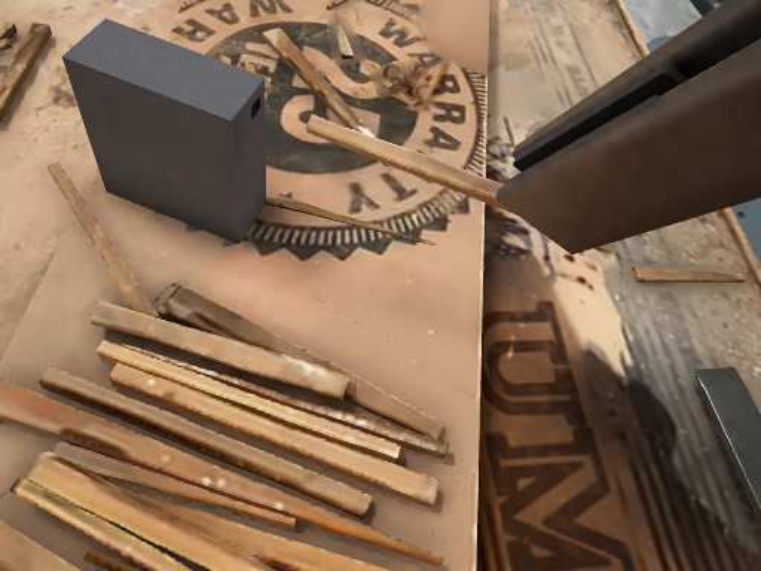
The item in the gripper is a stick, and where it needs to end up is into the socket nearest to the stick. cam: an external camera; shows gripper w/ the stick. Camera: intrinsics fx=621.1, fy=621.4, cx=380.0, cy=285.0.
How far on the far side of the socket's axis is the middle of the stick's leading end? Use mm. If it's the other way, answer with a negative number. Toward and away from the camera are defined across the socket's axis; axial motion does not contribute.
-8.1

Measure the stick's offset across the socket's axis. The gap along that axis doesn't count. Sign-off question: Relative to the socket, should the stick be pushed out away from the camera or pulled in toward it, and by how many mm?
Out away from the camera, 8.1 mm

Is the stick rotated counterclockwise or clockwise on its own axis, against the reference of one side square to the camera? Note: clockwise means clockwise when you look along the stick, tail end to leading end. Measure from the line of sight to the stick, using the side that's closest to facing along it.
clockwise

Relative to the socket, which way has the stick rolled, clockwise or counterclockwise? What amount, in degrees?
Can't tell exactly from this view: somewhere between 8° clockwise and 28° counterclockwise. A closer look or another angle would help.

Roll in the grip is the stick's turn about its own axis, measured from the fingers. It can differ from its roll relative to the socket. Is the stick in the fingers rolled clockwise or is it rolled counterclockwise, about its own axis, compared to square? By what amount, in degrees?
Unclear from this view: probably between 1° clockwise and 34° counterclockwise. A closer look or another angle would help.
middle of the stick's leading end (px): (309,123)
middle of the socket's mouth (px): (255,108)
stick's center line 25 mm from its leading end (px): (385,152)
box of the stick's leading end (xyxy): [305, 113, 313, 133]
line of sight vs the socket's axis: 70°
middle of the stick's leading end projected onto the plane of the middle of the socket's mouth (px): (248,100)
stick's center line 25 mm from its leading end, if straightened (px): (385,152)
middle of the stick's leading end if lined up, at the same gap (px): (314,130)
